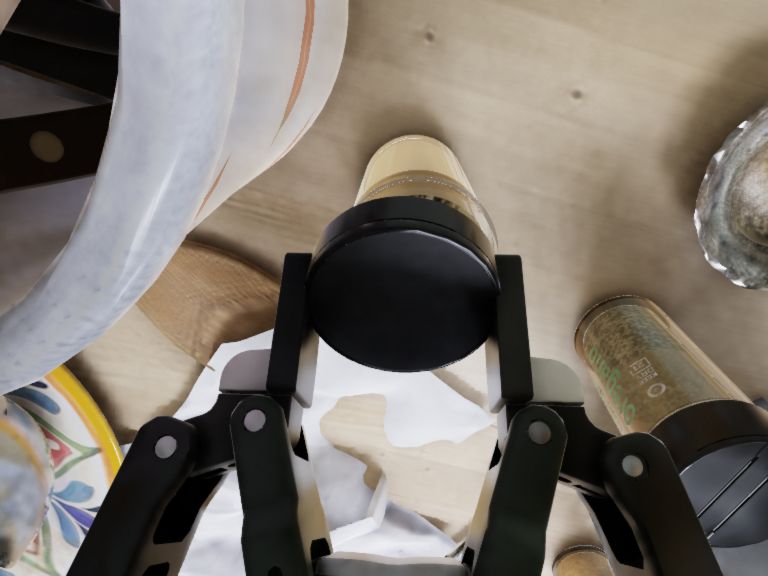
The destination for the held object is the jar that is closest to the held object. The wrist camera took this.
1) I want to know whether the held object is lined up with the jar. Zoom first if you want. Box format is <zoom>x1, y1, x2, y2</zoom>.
<zoom>220, 70, 540, 390</zoom>
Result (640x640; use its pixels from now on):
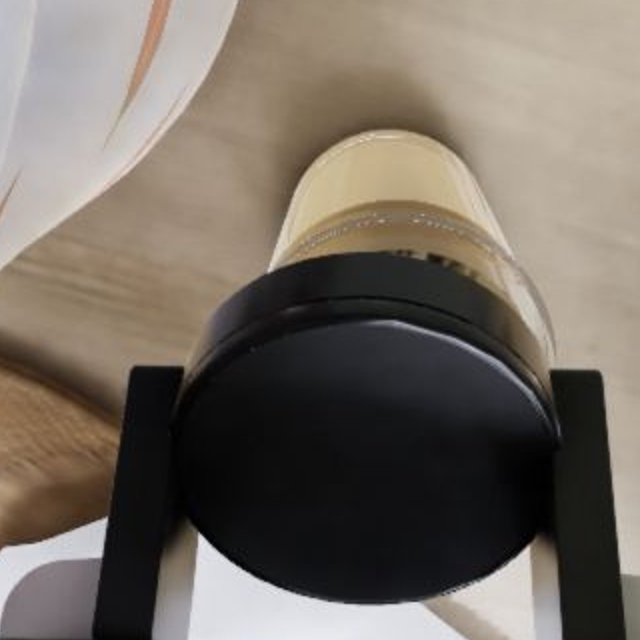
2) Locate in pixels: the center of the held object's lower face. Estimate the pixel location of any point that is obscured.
(366,414)
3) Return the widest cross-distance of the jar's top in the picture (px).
319 px
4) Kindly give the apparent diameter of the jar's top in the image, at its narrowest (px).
289 px
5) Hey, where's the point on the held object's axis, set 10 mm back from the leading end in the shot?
(363,463)
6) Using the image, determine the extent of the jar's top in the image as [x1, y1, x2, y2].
[239, 234, 557, 529]
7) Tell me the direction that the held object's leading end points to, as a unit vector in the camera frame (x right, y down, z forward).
[0.07, -0.65, 0.76]
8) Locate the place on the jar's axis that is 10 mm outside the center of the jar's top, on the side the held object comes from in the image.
(398,420)
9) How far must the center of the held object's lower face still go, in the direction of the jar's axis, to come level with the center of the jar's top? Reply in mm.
9 mm
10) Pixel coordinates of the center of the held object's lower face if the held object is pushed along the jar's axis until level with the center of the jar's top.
(366,390)
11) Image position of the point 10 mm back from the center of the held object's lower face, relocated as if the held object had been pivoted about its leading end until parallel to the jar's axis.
(366,446)
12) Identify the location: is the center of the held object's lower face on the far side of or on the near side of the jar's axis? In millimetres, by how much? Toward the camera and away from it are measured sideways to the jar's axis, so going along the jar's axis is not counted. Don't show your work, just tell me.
0 mm
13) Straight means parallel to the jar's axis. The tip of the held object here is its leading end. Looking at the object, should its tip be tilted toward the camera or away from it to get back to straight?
away
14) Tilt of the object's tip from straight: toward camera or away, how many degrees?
Toward, 15°
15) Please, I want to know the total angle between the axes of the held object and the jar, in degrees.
15°
